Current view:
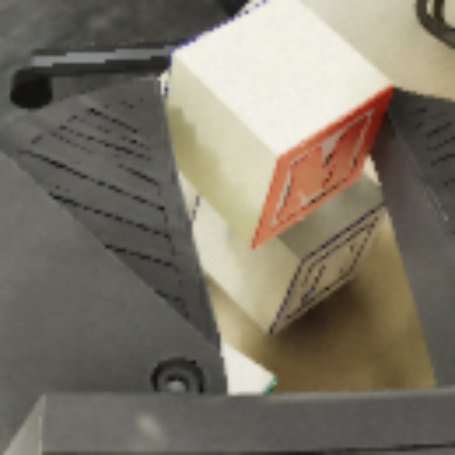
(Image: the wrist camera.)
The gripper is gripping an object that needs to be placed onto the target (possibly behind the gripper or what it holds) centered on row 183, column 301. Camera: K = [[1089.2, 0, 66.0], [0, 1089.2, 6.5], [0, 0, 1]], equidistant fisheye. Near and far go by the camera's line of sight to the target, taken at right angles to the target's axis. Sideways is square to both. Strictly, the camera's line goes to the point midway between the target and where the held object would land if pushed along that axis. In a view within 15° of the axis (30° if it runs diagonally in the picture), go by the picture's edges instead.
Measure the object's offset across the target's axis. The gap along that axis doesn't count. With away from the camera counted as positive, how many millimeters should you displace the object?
9.3 mm
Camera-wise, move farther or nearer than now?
Farther
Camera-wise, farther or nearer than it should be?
Nearer
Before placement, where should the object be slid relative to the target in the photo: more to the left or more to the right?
It should be slid more to the right.
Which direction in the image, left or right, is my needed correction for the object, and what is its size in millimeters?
Right, 9.8 mm
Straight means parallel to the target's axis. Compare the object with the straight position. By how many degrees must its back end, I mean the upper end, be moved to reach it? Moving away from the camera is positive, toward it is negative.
+4.3°
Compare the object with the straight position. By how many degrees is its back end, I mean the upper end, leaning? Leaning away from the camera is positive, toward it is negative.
-4.3°
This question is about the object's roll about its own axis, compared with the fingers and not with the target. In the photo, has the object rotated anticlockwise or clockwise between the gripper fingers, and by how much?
It has rotated 35.1° anticlockwise between the fingers.
